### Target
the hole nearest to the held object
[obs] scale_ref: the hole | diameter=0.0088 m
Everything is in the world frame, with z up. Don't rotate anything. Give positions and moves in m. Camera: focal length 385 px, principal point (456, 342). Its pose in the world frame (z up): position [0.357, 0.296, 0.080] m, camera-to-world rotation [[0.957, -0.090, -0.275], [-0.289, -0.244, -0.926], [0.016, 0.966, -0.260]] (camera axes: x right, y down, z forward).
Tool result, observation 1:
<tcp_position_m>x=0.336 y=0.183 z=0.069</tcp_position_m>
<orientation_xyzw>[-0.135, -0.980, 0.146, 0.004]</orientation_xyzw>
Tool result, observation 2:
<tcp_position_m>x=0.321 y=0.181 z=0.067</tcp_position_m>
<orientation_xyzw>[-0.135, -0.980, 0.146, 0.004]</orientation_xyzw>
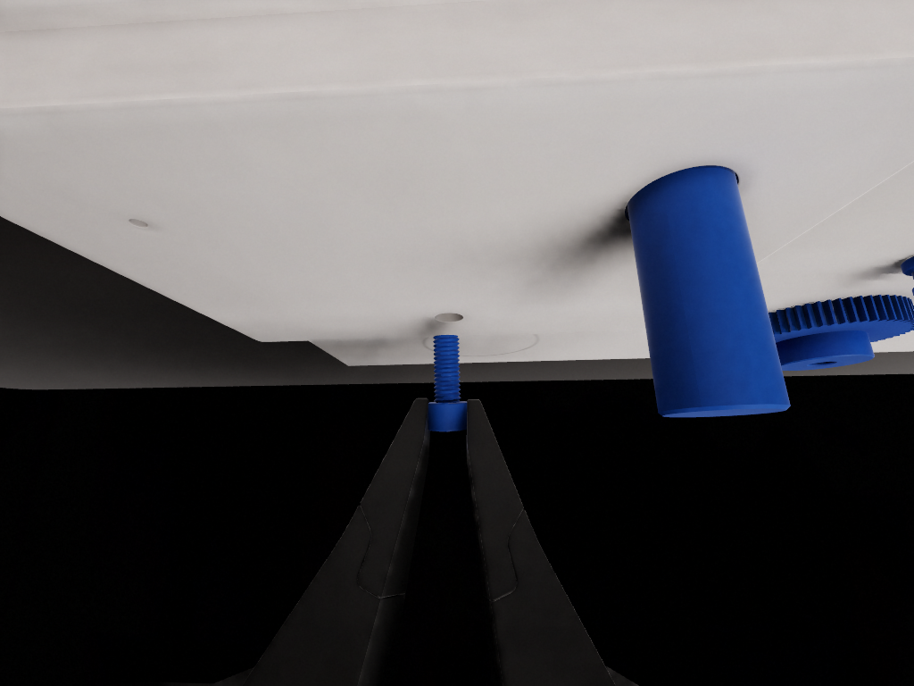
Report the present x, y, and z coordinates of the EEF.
x=0.321 y=0.181 z=0.067

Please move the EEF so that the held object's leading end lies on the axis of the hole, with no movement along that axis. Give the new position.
x=0.321 y=0.178 z=0.067
